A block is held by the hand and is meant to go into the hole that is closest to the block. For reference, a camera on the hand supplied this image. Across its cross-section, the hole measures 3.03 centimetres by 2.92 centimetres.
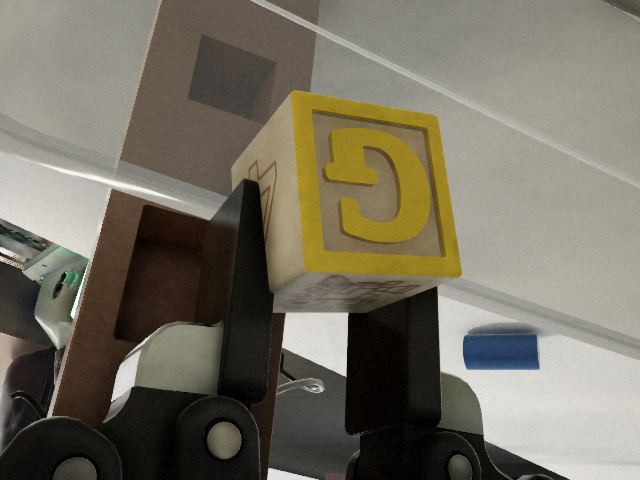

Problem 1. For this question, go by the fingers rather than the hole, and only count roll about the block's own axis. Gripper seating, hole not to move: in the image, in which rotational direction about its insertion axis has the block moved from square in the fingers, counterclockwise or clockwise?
Counterclockwise

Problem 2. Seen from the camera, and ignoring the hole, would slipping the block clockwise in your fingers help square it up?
Yes

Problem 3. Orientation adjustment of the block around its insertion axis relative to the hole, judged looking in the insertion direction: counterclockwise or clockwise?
clockwise

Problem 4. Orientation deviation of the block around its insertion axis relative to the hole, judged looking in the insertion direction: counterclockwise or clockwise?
counterclockwise

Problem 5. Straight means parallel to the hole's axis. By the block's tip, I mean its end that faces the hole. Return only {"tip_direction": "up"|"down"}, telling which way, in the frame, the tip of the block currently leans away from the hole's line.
{"tip_direction": "up"}

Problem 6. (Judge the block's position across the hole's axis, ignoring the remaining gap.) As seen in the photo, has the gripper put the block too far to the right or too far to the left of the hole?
It has put it too far to the right.

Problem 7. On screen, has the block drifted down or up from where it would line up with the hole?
Up

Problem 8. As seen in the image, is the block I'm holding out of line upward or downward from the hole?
upward
